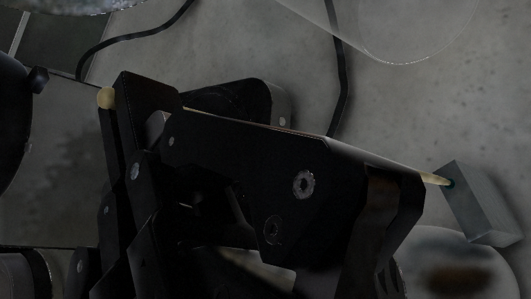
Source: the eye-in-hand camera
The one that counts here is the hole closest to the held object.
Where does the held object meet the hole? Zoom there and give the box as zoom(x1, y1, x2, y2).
zoom(420, 120, 520, 220)
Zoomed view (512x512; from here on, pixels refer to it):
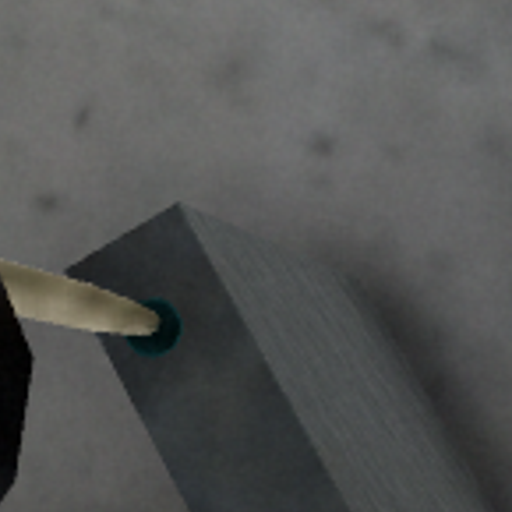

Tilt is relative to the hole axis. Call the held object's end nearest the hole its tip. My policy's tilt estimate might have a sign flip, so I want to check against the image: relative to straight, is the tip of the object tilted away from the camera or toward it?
The tip is tilted toward the camera.
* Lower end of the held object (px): (152, 323)
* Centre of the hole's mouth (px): (152, 327)
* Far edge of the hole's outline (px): (127, 319)
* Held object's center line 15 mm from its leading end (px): (87, 307)
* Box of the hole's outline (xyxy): [126, 300, 179, 355]

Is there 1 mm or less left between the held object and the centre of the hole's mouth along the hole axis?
Yes
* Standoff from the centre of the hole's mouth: 0.7 mm
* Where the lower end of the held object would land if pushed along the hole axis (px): (154, 324)
